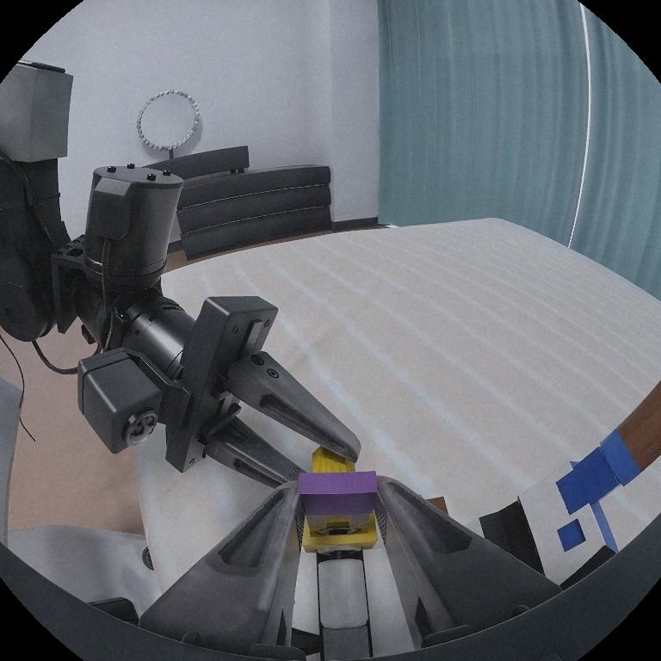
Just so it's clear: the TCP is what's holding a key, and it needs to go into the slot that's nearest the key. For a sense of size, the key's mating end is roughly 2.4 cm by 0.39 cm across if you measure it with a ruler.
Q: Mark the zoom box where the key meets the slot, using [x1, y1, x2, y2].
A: [270, 470, 370, 570]
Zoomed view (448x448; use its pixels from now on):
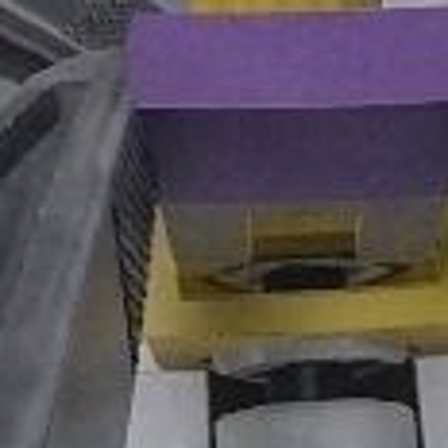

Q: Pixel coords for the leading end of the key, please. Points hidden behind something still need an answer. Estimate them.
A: x=304, y=256

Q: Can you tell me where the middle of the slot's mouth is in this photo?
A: x=308, y=265

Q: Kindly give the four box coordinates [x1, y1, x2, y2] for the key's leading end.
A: [183, 238, 424, 269]

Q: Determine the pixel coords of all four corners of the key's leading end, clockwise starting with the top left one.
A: x=184, y=244, x=422, y=238, x=424, y=263, x=183, y=269

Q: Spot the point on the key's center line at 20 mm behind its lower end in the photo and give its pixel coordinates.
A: x=304, y=180

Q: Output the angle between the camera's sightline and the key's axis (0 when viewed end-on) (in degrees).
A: 19

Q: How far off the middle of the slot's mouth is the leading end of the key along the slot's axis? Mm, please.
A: Hard to tell from nearly end-on: probably 0 to 13 mm. A look from the side would settle it.

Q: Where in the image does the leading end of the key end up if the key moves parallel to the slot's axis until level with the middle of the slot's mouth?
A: x=303, y=262

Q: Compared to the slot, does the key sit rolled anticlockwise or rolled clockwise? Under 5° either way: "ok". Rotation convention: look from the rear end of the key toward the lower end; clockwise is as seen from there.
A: ok

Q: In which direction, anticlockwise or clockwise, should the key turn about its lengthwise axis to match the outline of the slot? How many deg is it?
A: 2° anticlockwise

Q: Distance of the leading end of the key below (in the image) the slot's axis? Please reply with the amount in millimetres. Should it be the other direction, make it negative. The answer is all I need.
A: 0

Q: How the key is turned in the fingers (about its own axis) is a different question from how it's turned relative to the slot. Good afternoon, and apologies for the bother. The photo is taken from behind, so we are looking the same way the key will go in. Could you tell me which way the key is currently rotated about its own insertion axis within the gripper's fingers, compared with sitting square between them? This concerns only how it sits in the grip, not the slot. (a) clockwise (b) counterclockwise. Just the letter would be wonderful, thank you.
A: a

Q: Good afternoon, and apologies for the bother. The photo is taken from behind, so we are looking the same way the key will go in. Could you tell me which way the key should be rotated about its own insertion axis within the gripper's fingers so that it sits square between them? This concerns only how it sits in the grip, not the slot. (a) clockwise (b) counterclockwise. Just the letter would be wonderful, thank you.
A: b

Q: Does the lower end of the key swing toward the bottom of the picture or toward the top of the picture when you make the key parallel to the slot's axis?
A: up

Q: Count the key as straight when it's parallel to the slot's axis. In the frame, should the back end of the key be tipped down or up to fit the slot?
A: down
